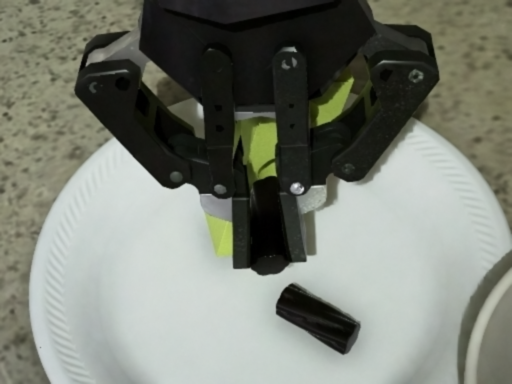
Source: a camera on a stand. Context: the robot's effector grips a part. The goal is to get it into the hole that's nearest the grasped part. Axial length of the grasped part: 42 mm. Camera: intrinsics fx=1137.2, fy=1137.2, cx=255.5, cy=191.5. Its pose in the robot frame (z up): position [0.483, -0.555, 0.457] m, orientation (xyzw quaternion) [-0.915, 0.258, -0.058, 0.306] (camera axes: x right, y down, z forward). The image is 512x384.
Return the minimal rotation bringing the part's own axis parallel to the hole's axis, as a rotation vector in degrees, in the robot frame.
[0, 0, 12]
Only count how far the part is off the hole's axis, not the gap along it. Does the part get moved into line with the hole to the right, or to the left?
right
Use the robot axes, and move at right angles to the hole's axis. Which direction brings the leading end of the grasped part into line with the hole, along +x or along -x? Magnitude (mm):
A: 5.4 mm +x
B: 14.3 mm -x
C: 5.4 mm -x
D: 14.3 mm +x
A
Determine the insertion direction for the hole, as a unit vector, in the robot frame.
[0.29, 0.96, 0.00]
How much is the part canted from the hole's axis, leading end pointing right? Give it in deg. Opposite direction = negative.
+12
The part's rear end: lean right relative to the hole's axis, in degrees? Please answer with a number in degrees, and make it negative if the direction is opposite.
-12
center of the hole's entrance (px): (278, 170)
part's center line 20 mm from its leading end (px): (270, 223)
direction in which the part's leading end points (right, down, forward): [-0.03, -0.81, 0.59]
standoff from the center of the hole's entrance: 5.8 mm
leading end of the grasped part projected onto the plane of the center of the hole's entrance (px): (265, 174)
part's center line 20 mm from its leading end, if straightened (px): (280, 221)
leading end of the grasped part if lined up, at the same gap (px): (281, 180)
